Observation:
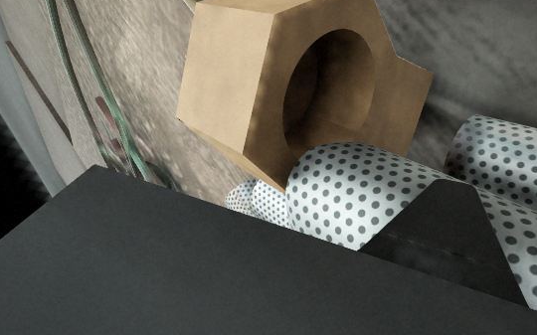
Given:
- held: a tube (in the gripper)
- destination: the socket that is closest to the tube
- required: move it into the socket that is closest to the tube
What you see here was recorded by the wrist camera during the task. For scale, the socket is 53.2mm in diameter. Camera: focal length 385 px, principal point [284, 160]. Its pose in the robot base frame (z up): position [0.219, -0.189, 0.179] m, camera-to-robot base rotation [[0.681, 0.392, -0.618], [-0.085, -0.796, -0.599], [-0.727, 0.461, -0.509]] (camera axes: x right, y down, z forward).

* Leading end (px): [322, 190]
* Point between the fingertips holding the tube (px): [450, 247]
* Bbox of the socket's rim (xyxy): [282, 28, 374, 164]
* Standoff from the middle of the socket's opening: 3.0 mm
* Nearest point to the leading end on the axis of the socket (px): [339, 102]
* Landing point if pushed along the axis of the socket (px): [317, 187]
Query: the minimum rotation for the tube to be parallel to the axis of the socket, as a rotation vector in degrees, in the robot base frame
[0, 1, 1]
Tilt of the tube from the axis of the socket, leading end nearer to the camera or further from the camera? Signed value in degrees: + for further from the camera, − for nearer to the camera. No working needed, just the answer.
0
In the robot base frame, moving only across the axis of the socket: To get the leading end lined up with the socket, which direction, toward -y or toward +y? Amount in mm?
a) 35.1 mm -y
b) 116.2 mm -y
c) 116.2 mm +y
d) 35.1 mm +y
d
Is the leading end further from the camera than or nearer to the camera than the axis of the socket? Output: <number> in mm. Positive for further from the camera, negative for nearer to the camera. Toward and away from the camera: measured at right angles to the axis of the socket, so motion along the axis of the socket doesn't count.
14.0
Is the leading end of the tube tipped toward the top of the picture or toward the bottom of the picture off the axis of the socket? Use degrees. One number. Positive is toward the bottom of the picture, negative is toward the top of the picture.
-1
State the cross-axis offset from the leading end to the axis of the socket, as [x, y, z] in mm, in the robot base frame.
[-2.0, 35.1, -12.9]
